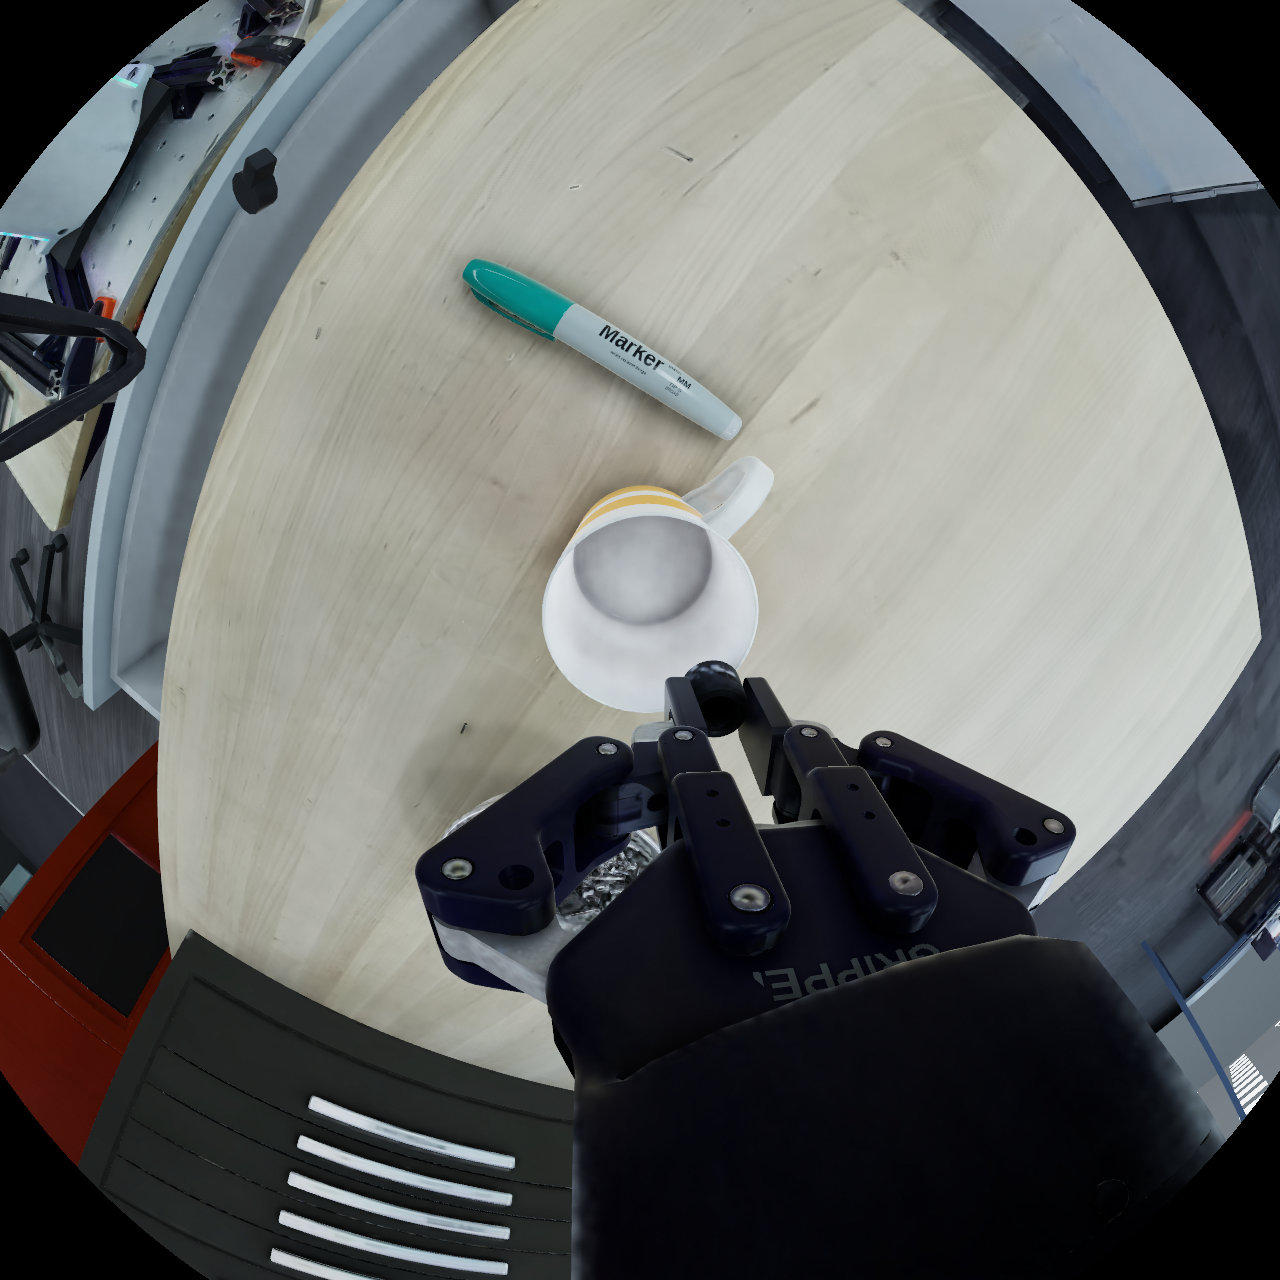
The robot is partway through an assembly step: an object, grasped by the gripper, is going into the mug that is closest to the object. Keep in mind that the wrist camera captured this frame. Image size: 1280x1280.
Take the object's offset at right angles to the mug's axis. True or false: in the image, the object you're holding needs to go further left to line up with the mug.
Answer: True

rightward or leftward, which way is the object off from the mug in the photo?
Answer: rightward

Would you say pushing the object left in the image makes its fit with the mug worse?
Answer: No

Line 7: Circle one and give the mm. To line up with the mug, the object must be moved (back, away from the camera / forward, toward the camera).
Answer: Forward, toward the camera, 25.9 mm

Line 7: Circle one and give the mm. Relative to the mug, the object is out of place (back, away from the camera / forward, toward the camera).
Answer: Back, away from the camera, 25.9 mm

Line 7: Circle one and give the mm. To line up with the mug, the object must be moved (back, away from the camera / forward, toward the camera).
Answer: Forward, toward the camera, 25.9 mm
